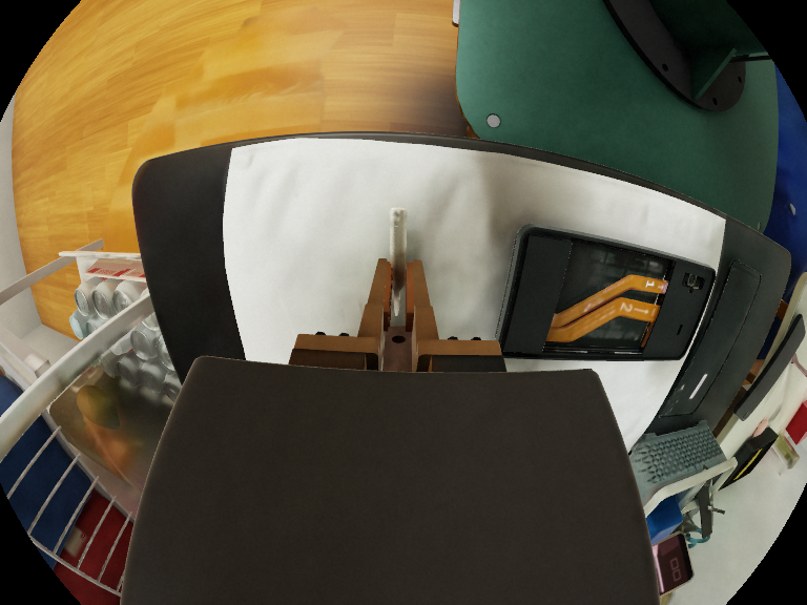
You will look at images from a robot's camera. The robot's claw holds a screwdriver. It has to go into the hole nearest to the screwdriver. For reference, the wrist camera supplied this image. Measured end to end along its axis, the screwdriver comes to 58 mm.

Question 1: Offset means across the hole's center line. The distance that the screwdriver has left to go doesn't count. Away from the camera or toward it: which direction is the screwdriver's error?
Away from the camera.
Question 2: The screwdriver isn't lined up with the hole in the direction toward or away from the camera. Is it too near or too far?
Too far
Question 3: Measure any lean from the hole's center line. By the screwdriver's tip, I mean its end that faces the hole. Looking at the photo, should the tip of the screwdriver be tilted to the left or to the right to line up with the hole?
To the right.
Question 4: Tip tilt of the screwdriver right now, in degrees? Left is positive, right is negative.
+10.0°
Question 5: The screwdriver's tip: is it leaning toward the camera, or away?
toward
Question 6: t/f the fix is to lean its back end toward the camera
true
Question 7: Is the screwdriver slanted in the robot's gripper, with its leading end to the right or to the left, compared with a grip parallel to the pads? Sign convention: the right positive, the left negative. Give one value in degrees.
1.1
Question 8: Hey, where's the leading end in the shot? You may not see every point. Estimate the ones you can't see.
[396, 315]
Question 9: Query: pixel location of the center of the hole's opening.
[398, 339]
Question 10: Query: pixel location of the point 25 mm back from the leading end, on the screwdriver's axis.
[397, 273]
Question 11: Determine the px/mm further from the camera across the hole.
1.5
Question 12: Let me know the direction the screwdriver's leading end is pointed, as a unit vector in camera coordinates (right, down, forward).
[-0.03, 0.84, 0.54]
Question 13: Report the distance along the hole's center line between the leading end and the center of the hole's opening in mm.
9 mm
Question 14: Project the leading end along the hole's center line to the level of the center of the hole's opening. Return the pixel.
[398, 325]
